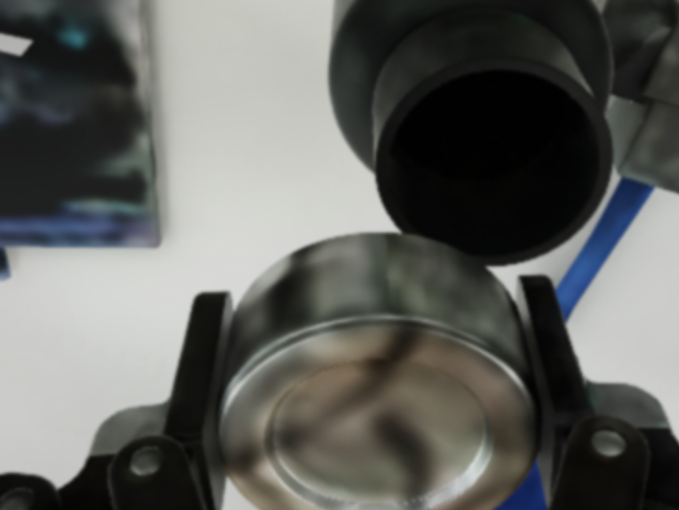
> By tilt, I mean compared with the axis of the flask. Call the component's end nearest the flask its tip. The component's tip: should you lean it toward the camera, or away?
away

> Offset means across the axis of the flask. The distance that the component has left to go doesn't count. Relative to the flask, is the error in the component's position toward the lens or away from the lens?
Away from the lens

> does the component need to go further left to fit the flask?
no
